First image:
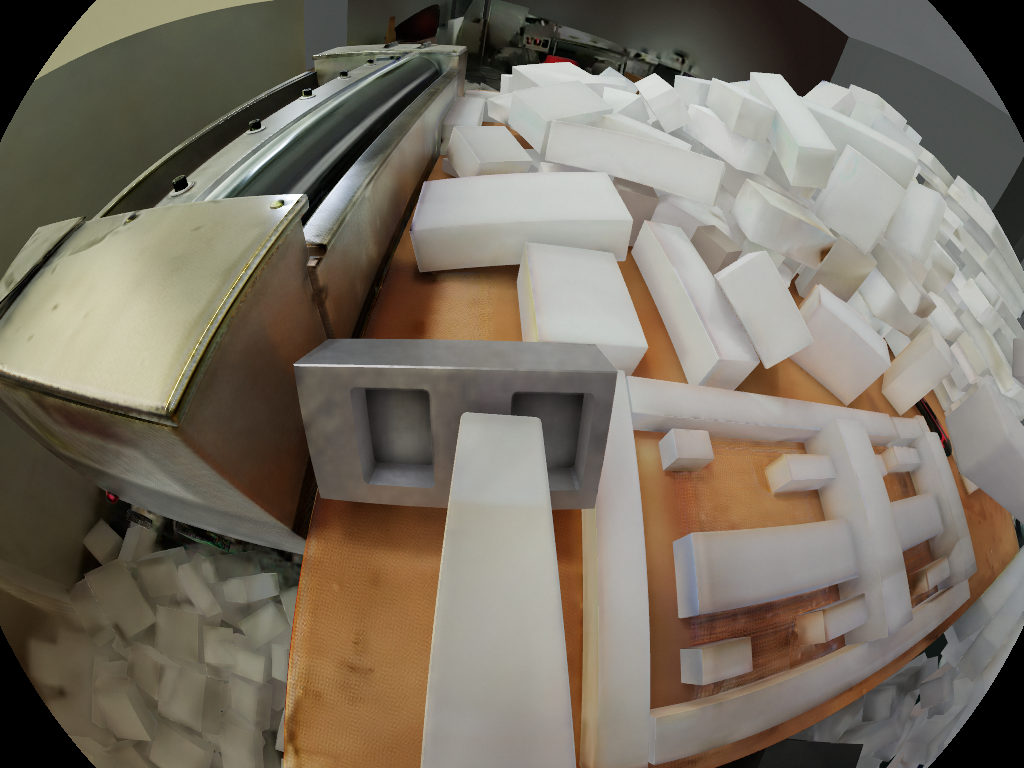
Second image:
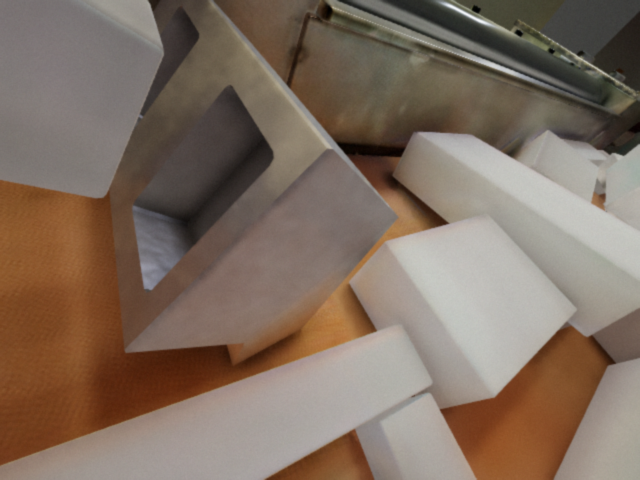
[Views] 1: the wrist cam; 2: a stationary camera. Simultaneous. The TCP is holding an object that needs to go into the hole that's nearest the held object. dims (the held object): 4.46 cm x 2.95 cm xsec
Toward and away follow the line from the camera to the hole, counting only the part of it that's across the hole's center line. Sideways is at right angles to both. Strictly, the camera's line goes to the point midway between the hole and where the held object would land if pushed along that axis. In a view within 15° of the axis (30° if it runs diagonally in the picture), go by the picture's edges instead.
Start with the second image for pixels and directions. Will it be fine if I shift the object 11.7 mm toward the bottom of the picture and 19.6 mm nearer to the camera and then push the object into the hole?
Not yet. Tilt the object's rear end 9° toward the top of the picture and 5° nearer to the camera, pivoting on its leading end. Turn it 3° anticlockwise, as seen from its rear end. Then make that move, and push it straight in.
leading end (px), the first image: (497, 457)
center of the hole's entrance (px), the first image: (549, 445)
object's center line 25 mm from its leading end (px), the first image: (496, 504)
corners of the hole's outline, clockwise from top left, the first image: (511, 391), (595, 393), (581, 490), (507, 490)
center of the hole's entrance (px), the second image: (188, 186)
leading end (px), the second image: (128, 105)
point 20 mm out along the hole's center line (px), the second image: (99, 147)
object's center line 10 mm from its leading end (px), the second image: (78, 84)
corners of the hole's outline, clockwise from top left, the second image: (229, 81), (277, 157), (145, 296), (131, 205)
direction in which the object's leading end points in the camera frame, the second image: [0.66, 0.13, 0.74]
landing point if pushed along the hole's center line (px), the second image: (176, 133)
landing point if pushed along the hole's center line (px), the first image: (497, 440)
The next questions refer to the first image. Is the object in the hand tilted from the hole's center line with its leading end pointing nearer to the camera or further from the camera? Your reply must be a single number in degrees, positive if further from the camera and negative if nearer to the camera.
-10
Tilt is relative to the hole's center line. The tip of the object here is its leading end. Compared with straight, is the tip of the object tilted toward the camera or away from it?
The tip is tilted 10° toward the camera.
